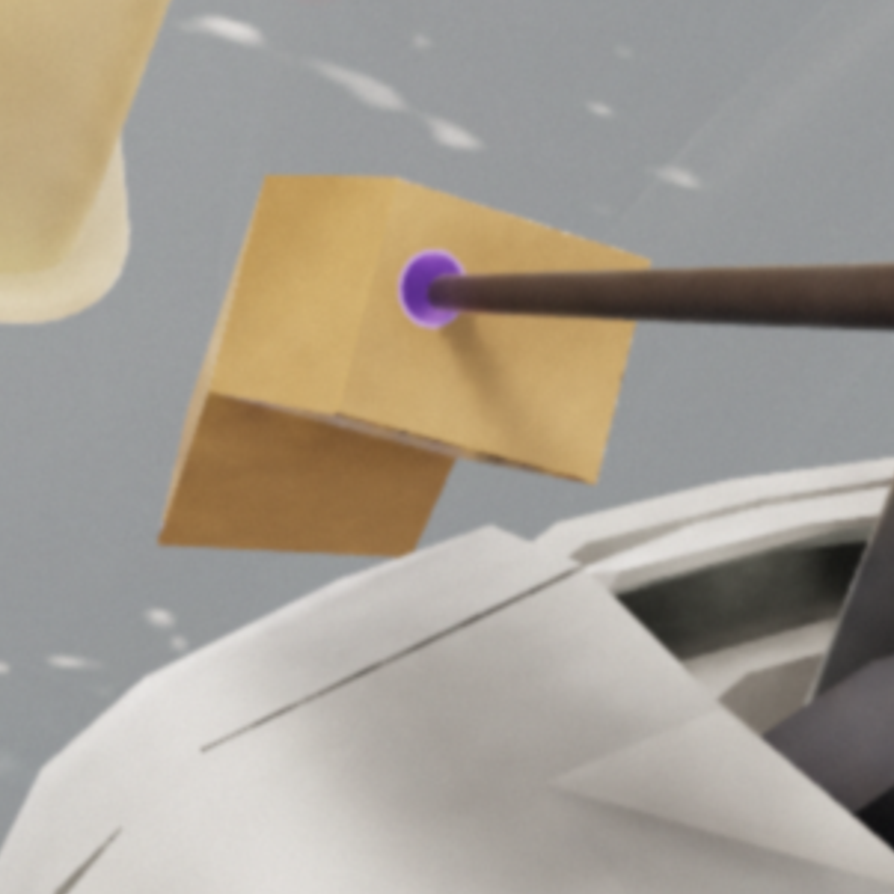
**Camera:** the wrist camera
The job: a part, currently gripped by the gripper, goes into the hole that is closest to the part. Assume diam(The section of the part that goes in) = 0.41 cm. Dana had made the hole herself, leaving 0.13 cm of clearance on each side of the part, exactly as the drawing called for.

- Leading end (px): x=438, y=293
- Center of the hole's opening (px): x=433, y=288
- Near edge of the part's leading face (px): x=422, y=292
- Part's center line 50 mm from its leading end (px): x=766, y=295
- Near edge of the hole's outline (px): x=402, y=285
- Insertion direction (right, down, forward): [-0.52, -0.02, 0.85]
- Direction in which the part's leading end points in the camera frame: [-0.58, 0.02, 0.82]
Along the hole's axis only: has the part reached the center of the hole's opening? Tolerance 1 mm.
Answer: Yes
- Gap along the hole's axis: 0.0001 m
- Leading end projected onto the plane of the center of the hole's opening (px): x=438, y=293
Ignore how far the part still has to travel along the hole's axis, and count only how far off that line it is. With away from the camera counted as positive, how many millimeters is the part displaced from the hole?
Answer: 0.6 mm
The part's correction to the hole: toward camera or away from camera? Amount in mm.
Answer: Toward camera, 0.6 mm.
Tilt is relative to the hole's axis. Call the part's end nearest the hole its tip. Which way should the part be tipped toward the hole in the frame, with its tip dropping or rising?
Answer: rising
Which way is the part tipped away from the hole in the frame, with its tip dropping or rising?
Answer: dropping
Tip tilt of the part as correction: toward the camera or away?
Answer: As correction, the tip should be tilted 3.6° away from the camera.
